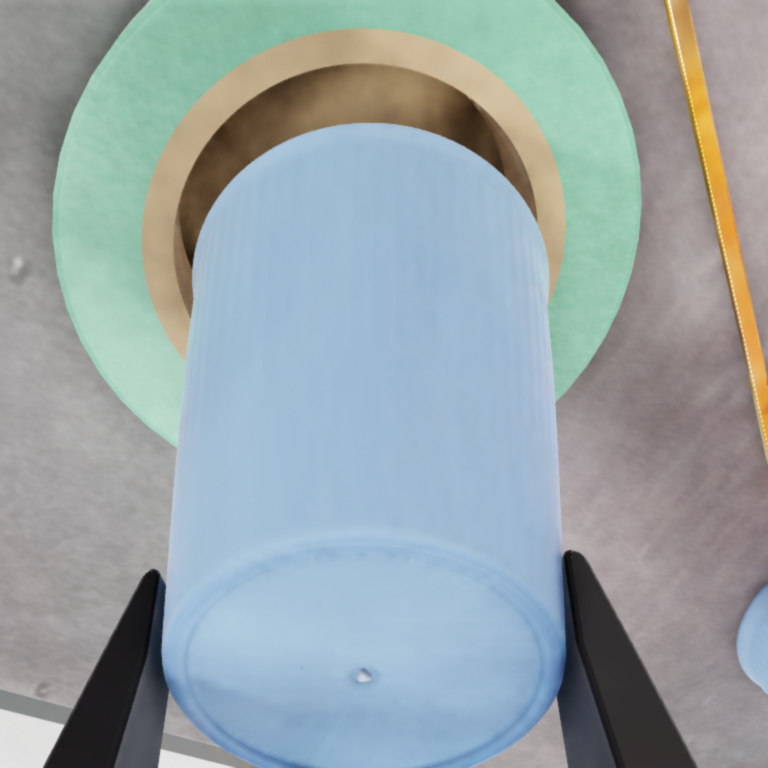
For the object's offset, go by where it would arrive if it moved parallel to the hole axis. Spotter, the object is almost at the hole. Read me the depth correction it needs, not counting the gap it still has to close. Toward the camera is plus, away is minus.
+6.8 mm
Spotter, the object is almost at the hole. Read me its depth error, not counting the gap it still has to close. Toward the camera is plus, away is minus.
-6.8 mm
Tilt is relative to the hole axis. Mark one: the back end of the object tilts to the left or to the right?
left
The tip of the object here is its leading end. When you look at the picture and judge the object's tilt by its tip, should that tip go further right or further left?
The tip should go further left.
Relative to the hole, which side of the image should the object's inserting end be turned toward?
Left
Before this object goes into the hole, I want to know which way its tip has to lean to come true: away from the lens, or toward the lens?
Away from the lens
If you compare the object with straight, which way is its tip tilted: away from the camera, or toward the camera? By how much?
Toward the camera, 4 degrees
